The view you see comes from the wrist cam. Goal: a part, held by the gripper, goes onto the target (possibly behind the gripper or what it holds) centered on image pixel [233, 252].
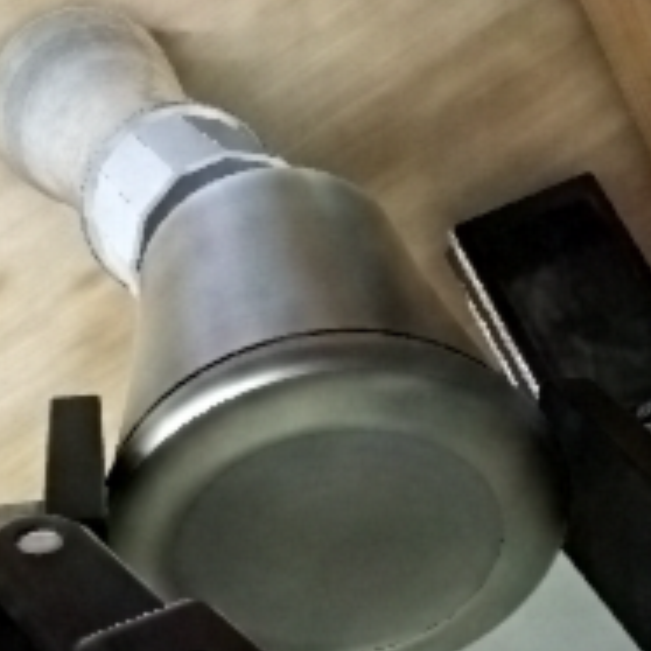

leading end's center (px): (270, 280)
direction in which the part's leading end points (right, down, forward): [-0.03, -0.54, 0.84]
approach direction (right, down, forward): [-0.22, -0.27, 0.94]
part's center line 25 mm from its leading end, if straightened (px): (323, 330)
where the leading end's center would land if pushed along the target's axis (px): (229, 241)

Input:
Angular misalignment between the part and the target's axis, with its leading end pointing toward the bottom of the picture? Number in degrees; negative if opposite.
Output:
-16

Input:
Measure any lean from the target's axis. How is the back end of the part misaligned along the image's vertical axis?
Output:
Tilted down

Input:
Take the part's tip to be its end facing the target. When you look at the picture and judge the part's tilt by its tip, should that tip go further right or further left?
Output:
The tip should go further left.

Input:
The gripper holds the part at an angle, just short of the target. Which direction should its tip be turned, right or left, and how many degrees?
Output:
Left, 10 degrees

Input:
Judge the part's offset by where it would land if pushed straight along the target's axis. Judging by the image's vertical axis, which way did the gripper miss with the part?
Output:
Up

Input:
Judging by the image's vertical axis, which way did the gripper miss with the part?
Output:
Up
